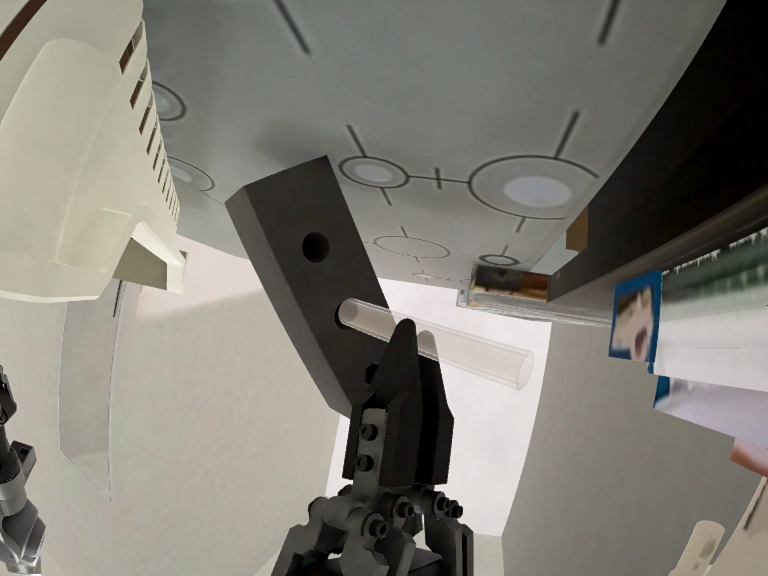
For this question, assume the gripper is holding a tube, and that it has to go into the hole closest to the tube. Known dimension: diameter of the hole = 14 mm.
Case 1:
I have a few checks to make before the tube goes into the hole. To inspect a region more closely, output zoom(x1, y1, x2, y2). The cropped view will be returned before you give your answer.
zoom(310, 250, 410, 350)
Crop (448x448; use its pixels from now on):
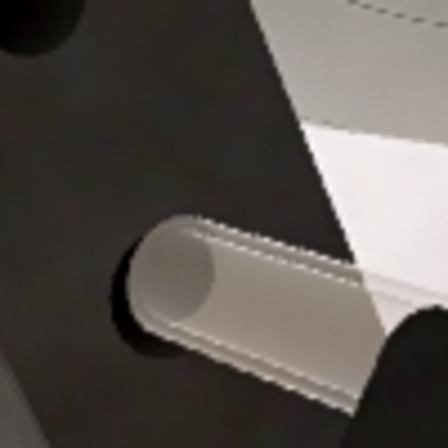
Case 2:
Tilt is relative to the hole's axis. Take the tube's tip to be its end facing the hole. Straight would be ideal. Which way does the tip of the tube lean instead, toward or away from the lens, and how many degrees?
Toward the lens, 5°
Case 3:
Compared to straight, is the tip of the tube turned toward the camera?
Yes
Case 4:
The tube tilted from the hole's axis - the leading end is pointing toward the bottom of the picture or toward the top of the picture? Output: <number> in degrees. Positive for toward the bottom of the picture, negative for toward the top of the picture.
-7
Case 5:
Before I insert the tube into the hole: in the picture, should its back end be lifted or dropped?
Lifted
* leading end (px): (177, 276)
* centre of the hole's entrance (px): (165, 295)
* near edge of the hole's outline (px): (110, 286)
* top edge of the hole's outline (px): (175, 230)
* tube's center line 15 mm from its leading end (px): (270, 309)
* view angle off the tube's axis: 40 degrees
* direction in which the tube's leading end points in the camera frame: [-0.68, -0.16, 0.72]
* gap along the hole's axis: 2.0 mm
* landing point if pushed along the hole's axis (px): (167, 275)
